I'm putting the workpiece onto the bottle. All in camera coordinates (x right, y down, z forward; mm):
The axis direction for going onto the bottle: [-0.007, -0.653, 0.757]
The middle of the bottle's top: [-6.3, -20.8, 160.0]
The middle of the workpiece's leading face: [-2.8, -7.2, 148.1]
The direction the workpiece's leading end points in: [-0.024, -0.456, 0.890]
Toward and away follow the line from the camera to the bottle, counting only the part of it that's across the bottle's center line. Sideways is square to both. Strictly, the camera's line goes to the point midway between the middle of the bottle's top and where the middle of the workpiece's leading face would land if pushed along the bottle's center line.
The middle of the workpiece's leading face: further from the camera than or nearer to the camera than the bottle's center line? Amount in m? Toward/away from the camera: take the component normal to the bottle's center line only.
0.002 m further

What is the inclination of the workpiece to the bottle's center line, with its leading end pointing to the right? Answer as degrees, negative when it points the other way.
-0.5

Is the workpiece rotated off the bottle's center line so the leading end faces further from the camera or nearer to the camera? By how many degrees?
13.7 degrees further

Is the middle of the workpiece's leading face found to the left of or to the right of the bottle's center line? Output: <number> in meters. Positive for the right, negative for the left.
0.004
